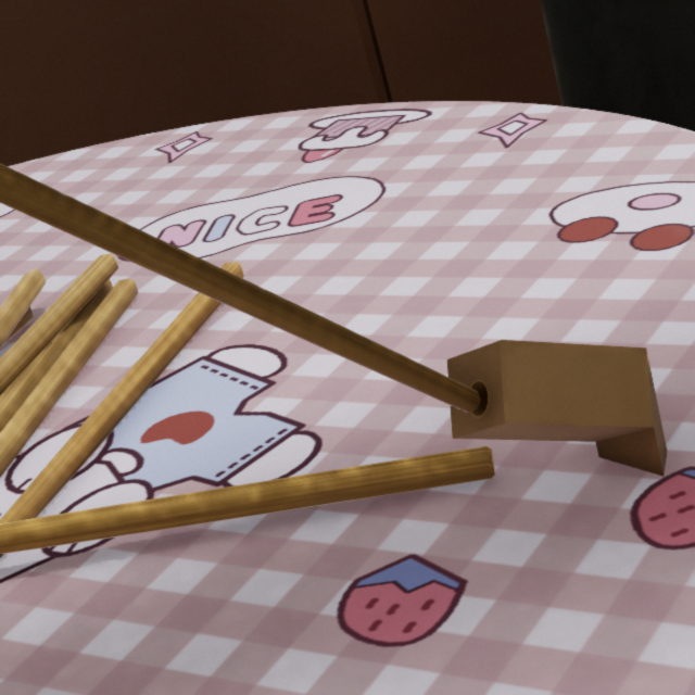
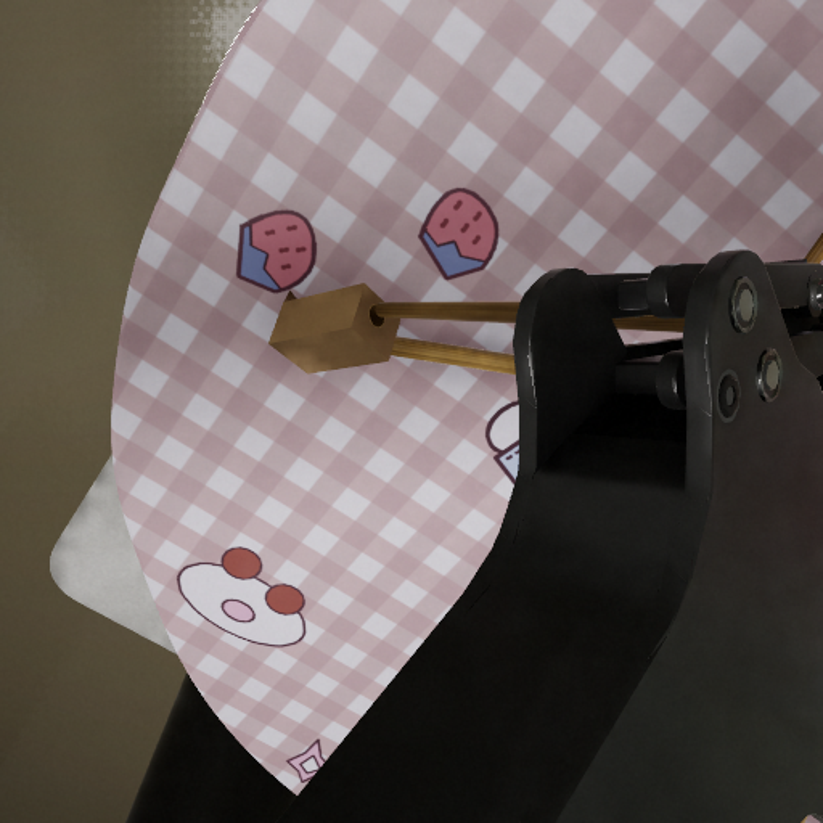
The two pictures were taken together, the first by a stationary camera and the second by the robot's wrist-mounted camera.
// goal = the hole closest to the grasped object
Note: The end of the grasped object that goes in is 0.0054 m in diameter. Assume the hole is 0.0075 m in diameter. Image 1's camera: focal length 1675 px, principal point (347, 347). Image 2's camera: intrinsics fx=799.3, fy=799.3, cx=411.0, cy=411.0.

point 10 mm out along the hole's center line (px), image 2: (399, 311)
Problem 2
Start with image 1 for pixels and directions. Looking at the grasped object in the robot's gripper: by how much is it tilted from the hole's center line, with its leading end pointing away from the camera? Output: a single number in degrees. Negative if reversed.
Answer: +5.3
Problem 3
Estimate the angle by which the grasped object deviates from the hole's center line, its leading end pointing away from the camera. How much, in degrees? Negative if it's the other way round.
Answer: +5.3
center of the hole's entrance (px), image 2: (376, 315)
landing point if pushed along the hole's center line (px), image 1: (482, 403)
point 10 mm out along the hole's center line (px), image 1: (439, 397)
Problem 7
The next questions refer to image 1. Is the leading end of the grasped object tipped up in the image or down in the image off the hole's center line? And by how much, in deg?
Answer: down, 18.4 deg
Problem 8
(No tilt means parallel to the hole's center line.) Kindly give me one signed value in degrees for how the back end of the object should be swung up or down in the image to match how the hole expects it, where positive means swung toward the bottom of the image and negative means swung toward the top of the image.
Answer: +18.4°
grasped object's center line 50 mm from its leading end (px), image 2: (477, 311)
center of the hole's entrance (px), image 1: (478, 398)
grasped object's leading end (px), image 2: (379, 309)
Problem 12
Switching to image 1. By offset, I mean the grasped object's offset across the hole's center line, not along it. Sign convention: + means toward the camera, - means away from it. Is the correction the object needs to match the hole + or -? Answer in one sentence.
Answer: The correction is -.
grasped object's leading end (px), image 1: (474, 403)
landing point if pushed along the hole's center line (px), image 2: (375, 310)
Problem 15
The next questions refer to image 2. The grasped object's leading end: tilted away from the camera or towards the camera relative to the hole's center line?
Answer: away
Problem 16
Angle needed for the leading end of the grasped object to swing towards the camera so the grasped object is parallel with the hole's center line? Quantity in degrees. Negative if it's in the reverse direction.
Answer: +17.8
